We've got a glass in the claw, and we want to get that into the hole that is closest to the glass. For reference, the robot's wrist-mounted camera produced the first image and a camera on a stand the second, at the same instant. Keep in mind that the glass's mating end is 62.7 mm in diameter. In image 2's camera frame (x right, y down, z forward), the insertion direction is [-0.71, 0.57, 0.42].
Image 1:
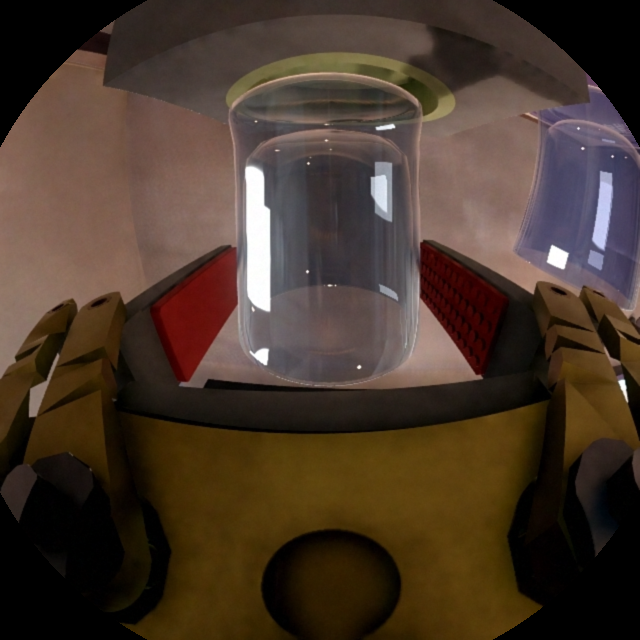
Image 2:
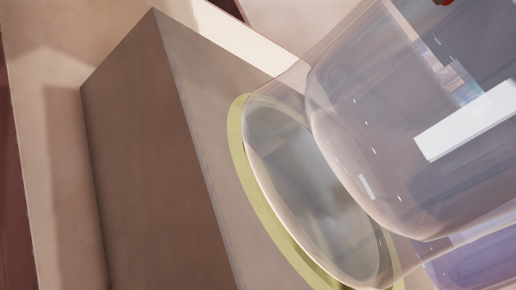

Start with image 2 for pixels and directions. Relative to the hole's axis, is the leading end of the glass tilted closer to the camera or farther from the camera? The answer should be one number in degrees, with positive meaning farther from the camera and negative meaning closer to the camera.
-1
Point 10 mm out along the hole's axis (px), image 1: (340, 127)
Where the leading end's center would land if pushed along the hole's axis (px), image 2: (311, 191)
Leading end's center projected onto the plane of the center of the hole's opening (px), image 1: (325, 101)
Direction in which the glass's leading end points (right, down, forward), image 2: [-0.72, 0.56, 0.41]
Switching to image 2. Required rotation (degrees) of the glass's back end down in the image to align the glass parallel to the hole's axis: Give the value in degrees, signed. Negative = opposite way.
-1
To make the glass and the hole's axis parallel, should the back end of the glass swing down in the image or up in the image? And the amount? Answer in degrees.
1° up
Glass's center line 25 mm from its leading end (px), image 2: (392, 137)
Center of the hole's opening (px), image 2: (322, 197)
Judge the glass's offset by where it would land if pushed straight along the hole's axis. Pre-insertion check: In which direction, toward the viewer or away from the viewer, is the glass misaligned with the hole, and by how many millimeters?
Toward the viewer, 4 mm
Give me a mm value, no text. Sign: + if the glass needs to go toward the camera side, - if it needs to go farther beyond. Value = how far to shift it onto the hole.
-4
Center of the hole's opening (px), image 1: (340, 102)
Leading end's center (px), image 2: (316, 188)
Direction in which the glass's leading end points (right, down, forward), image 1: [-0.02, -0.85, -0.52]
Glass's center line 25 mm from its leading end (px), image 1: (327, 172)
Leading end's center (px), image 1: (325, 105)
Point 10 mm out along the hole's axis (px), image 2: (350, 178)
